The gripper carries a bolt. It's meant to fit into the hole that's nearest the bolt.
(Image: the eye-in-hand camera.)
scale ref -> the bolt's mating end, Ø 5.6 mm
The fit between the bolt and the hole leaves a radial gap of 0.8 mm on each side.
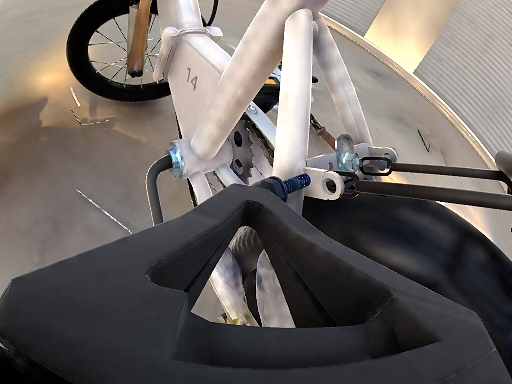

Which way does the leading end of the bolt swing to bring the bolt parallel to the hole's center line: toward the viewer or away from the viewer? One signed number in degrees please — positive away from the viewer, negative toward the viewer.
1
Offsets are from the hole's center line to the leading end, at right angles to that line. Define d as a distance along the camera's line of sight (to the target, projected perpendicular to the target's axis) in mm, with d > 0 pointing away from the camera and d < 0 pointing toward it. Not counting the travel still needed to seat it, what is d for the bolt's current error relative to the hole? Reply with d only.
6.2
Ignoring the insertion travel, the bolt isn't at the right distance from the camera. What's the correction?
Bring it closer to the camera.
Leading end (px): (305, 179)
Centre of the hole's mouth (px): (329, 186)
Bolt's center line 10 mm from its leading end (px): (289, 186)
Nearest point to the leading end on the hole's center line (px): (322, 190)
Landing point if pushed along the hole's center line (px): (313, 176)
